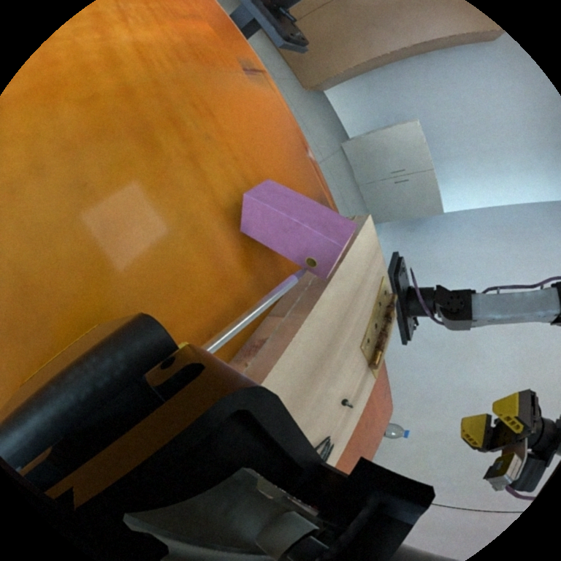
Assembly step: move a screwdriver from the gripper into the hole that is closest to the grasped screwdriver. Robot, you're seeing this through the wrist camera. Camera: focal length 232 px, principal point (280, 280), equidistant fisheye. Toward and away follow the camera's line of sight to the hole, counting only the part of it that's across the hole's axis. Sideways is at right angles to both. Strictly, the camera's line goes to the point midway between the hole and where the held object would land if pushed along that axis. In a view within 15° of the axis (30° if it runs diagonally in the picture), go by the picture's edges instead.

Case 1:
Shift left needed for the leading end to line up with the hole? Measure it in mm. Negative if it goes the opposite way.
0.0
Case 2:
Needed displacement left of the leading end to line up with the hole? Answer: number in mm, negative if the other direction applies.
0.0
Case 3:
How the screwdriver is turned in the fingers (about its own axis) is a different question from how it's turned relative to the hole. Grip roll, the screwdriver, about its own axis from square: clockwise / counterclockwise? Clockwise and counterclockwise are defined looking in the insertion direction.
Counterclockwise
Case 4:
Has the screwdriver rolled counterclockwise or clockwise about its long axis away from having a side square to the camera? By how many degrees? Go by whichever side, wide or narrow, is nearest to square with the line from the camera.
Can't tell exactly from this view: probably between 0° and 37° counterclockwise. I'd look again from closer, or from another side.
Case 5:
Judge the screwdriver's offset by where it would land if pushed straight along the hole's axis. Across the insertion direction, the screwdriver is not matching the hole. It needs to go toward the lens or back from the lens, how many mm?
Toward the lens, 3.5 mm.
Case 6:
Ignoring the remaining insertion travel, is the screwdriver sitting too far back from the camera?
Yes.
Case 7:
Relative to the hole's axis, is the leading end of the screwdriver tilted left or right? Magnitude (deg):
10° right
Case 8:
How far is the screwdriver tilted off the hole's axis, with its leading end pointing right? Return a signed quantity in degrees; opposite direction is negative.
10
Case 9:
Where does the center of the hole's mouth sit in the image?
(311, 262)
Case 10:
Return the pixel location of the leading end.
(306, 268)
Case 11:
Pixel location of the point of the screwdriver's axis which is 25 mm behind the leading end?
(280, 290)
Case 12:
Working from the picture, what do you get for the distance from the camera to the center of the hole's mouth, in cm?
14.2 cm
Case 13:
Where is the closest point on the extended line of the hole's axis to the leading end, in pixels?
(309, 265)
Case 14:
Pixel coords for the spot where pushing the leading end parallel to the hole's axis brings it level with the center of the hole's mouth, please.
(308, 265)
